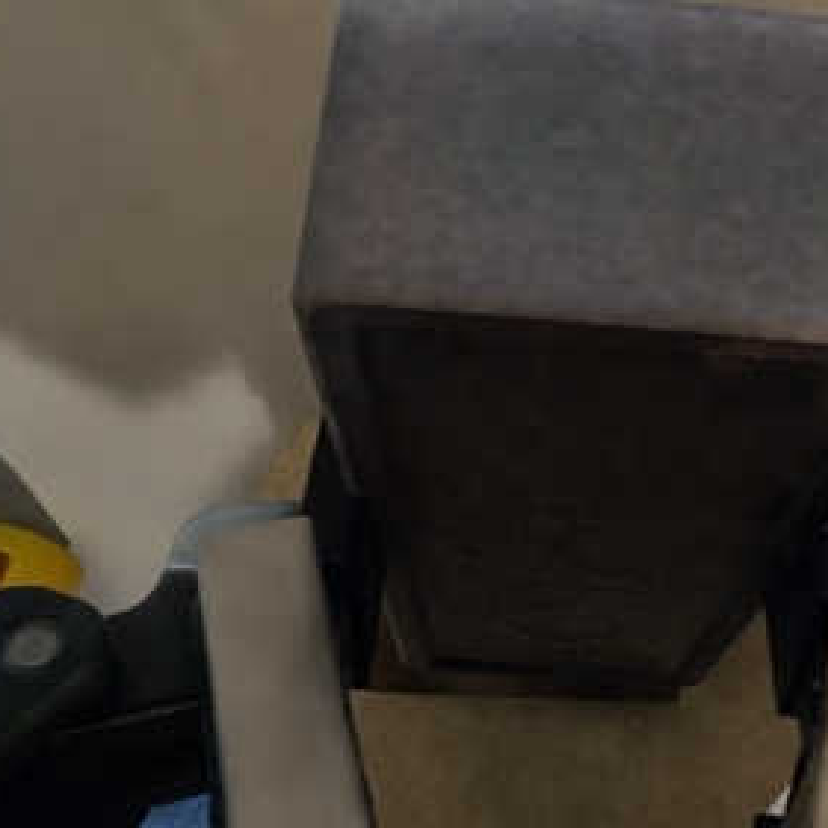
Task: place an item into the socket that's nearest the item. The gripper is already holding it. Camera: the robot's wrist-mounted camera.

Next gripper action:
Tilt the item's rear end 10 degrees left and 4 degrees down in the image, pivoting on its leading end. Move the item 6.6 mm left. Then push it straight in.
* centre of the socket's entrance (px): [524, 596]
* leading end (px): [558, 595]
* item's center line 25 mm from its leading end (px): [566, 551]
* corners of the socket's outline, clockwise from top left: [380, 497], [685, 502], [680, 703], [360, 692]
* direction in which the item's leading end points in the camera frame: [-0.09, 0.36, 0.93]
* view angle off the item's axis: 16 degrees
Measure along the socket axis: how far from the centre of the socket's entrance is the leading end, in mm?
Unclear when looking along the axis: about 0 to 15 mm. A side view would settle it.
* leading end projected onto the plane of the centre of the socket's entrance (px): [562, 602]
